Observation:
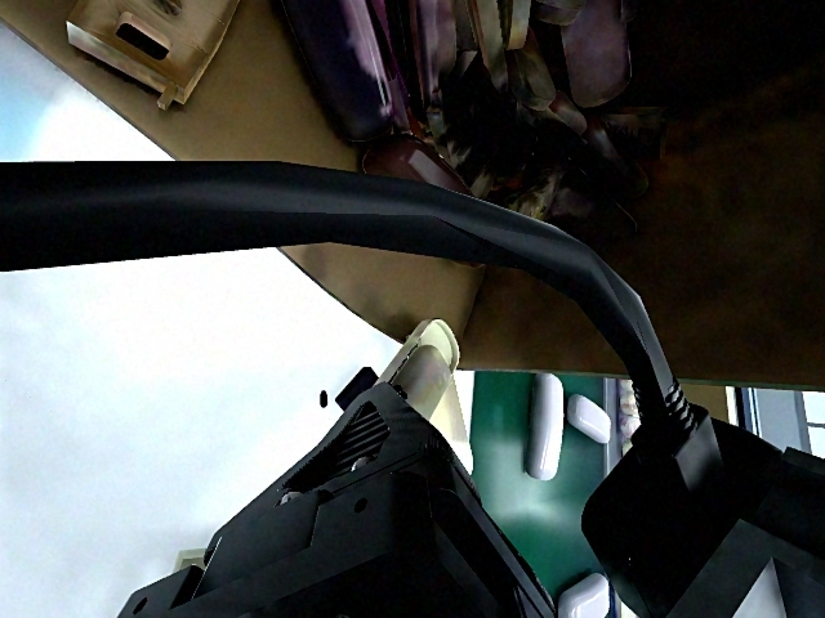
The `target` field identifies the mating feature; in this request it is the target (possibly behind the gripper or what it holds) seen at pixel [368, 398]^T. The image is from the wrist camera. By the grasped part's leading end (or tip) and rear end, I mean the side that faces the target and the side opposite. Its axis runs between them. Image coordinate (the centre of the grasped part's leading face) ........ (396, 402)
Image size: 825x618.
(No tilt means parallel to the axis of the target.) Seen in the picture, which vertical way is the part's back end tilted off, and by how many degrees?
Up, 5°
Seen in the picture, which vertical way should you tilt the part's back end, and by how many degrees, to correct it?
Down, 5°
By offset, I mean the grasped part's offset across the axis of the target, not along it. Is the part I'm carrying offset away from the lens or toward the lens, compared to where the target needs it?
It's offset toward the lens.
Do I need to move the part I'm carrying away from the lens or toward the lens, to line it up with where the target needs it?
I need to move it away from the lens.
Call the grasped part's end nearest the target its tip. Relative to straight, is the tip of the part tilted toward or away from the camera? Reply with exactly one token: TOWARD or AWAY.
TOWARD
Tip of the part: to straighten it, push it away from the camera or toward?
Away
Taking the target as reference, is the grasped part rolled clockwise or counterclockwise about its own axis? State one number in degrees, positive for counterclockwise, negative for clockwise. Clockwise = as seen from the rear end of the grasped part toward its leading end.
-1
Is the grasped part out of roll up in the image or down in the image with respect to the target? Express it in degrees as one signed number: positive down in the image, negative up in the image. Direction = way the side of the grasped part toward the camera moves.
-1
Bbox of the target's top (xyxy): [339, 365, 394, 433]
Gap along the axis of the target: 30 mm
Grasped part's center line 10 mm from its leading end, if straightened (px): (410, 404)
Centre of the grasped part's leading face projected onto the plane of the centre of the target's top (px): (361, 396)
